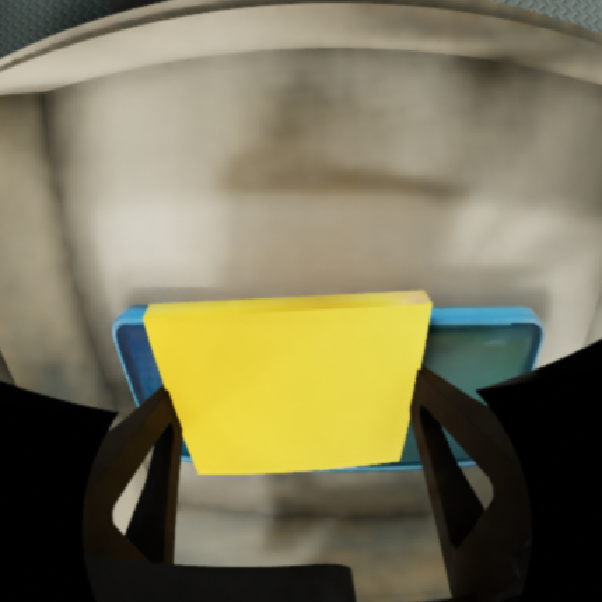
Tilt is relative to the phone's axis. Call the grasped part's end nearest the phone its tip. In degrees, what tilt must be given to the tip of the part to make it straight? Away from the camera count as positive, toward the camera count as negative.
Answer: +3.3°

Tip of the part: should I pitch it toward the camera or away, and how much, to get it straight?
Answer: Away, 3.3°

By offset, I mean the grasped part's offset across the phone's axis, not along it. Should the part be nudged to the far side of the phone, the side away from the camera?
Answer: Yes

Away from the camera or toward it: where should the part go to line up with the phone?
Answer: Away from it

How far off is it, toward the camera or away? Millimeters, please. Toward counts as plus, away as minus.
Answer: +19.6 mm

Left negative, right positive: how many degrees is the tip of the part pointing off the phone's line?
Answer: -8.1°

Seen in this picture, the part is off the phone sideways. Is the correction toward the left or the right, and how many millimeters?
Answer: Toward the right, 12.7 mm

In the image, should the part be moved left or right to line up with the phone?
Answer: Right

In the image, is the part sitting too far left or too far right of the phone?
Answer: Left
